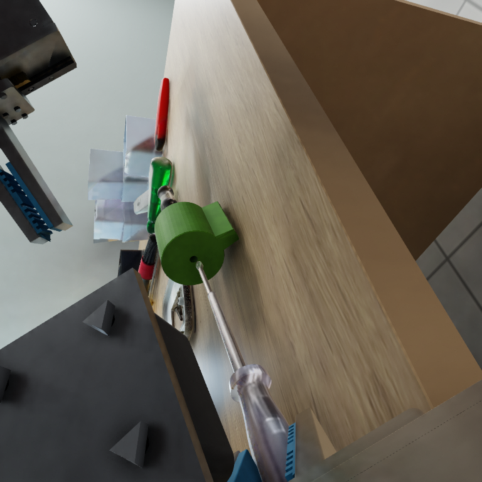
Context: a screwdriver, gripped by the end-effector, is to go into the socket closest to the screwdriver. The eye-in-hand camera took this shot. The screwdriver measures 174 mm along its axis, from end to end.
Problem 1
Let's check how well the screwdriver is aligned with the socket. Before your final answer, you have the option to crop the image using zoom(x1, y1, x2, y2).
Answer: zoom(150, 210, 250, 310)
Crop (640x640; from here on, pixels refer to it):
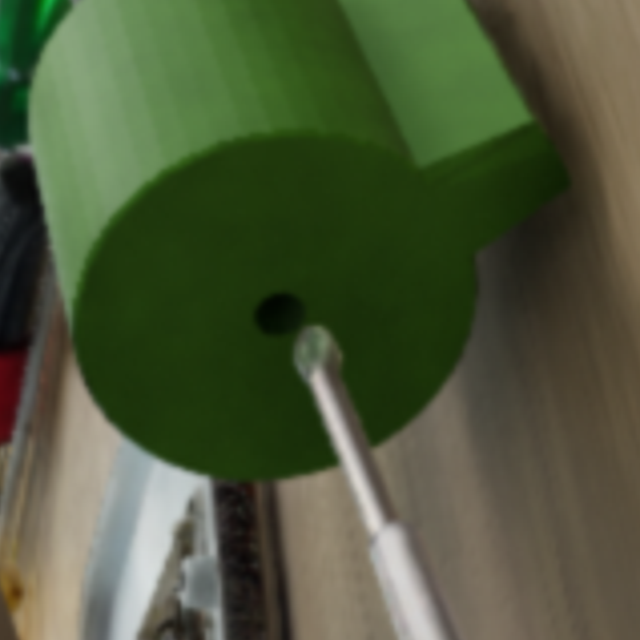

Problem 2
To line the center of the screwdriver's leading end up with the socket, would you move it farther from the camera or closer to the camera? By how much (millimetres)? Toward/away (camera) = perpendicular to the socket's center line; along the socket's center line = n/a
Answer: 3.9 mm farther

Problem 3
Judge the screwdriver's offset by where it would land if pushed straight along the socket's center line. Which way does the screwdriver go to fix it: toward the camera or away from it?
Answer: Away from the camera, 3.9 mm.

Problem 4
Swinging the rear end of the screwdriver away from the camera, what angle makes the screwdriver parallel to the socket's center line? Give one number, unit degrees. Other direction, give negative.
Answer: -1
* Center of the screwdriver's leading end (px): (311, 339)
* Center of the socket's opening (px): (280, 314)
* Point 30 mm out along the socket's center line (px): (339, 487)
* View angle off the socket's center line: 33°
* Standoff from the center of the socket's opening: 11.9 mm
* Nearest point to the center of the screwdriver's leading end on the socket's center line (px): (302, 378)
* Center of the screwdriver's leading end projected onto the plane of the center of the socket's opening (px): (289, 276)
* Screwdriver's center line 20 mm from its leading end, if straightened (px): (354, 457)
